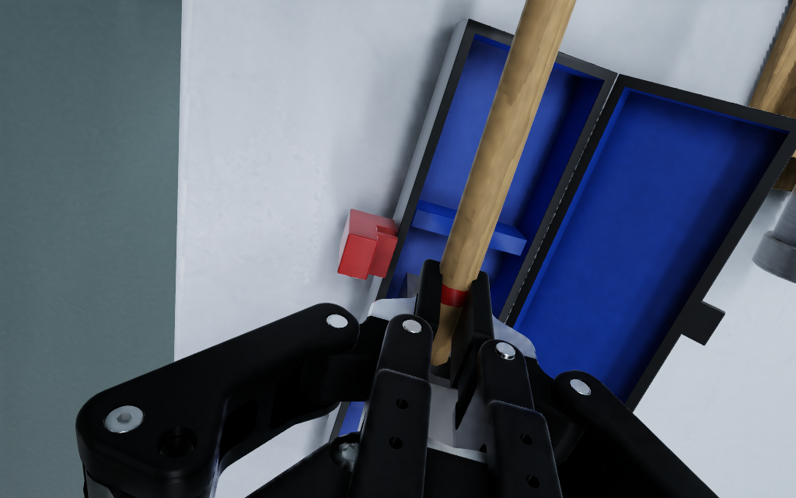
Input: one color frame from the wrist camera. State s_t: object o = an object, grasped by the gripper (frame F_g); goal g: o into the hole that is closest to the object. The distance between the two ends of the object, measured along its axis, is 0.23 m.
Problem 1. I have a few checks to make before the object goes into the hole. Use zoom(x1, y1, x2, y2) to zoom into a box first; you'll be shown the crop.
zoom(350, 280, 500, 430)
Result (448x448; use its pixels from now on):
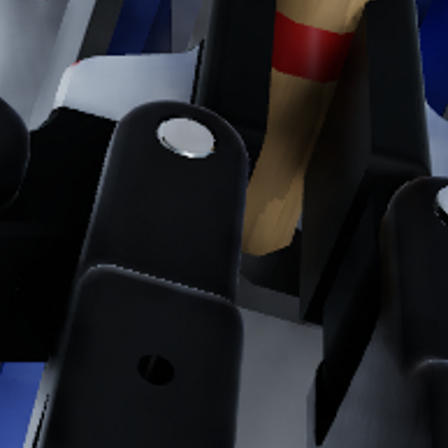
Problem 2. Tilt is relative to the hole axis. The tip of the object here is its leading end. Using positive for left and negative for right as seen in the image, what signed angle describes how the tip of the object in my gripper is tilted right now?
-3°
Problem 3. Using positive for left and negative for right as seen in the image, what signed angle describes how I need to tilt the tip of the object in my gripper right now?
3°
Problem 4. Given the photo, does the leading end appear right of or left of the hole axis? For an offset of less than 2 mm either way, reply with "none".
left
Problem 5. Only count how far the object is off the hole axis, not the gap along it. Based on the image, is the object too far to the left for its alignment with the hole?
Yes
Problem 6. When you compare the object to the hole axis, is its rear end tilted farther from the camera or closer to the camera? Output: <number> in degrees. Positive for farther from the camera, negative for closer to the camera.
1
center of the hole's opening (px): [273, 252]
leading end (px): [236, 226]
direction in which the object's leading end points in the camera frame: [-0.27, 0.91, 0.32]
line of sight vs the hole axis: 59°
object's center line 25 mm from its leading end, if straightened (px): [312, 44]
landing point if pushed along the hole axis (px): [232, 235]
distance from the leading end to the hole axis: 5 mm
